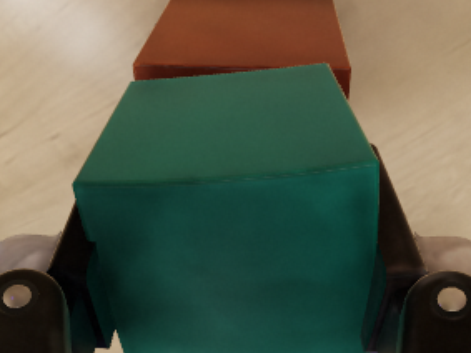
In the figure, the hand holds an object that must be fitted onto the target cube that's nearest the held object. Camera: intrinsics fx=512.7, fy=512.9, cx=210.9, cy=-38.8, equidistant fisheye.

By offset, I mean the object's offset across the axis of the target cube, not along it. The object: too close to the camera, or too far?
Too close

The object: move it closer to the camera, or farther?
Farther

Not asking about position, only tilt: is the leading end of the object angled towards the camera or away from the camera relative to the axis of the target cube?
Away

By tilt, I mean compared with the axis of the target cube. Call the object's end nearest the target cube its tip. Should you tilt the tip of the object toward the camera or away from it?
toward

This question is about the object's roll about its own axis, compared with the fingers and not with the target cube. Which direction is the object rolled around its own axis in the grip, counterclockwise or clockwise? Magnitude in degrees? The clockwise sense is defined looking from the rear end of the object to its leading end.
5° counterclockwise

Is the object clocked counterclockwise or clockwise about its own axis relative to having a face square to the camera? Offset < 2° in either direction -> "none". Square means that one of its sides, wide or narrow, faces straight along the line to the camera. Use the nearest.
Counterclockwise

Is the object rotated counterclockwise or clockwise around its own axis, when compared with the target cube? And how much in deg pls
5° counterclockwise

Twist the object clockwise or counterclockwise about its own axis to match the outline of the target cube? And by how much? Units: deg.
5° clockwise

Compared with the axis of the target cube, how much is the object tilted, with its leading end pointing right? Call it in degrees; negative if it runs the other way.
-3

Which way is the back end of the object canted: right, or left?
It's canted right.

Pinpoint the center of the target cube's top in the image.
(241, 156)

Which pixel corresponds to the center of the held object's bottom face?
(238, 160)

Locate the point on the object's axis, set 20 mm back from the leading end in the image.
(237, 208)

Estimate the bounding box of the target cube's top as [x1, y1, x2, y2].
[130, 62, 353, 228]

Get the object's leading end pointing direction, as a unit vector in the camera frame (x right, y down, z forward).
[0.06, -0.13, 0.99]

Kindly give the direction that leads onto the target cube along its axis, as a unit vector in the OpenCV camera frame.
[0.13, -0.28, 0.95]

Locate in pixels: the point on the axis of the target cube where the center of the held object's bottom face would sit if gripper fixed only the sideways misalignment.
(239, 169)

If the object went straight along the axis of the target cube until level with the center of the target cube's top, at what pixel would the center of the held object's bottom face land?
(240, 147)

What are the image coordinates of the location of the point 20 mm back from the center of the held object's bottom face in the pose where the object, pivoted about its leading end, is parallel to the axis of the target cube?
(229, 219)
